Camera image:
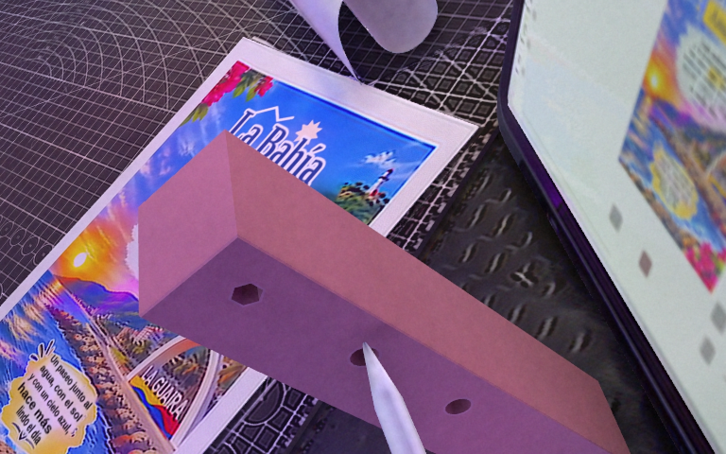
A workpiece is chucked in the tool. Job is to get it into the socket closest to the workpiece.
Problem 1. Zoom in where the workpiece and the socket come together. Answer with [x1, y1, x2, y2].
[240, 270, 420, 450]
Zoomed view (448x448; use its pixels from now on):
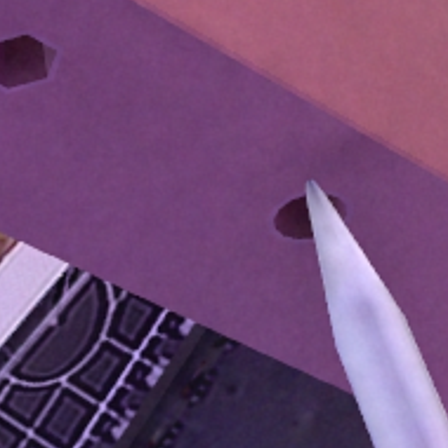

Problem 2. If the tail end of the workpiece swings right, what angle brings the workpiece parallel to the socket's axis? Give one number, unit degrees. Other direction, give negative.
-6

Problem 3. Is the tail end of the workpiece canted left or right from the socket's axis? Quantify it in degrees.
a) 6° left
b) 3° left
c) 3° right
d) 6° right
d

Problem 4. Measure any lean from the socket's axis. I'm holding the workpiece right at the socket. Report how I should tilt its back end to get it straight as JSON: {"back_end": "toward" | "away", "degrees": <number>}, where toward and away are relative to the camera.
{"back_end": "away", "degrees": 9}

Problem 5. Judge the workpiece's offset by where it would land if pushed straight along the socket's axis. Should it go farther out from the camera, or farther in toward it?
Farther out from the camera, 9 mm.

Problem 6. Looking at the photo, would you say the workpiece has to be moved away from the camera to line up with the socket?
Yes
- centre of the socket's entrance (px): (310, 216)
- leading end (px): (310, 183)
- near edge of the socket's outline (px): (305, 195)
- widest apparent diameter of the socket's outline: 74 px
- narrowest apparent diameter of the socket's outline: 43 px
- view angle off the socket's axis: 54°
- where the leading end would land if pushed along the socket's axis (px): (303, 156)
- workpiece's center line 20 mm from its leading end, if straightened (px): (353, 368)
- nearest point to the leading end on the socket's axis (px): (316, 242)
